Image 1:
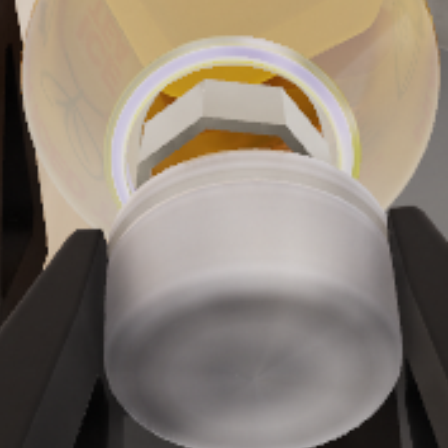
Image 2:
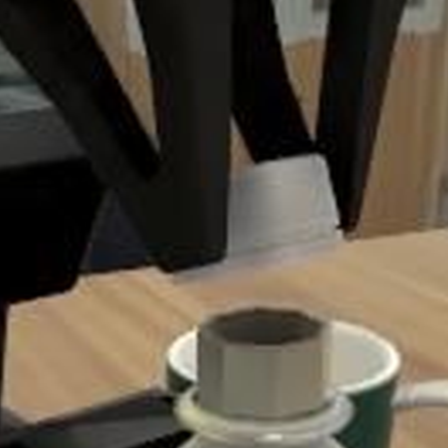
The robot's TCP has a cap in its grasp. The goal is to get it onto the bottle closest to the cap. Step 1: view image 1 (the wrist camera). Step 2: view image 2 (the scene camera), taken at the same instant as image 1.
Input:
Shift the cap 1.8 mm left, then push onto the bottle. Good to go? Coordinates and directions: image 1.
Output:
No. Tilt the cap's tail end 18° to the near side, pivoting on its leading end. Then make that move, and push it straight on.
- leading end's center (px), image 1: (250, 258)
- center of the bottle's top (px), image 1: (232, 212)
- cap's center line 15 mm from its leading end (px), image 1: (253, 369)
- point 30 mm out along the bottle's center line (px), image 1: (233, 356)
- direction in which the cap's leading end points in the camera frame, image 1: [0.00, -0.51, 0.86]
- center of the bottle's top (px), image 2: (264, 326)
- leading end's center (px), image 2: (257, 267)
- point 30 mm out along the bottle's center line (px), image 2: (268, 151)
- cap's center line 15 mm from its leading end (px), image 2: (241, 178)
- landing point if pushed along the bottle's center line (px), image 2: (256, 328)
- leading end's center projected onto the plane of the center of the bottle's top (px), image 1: (248, 212)
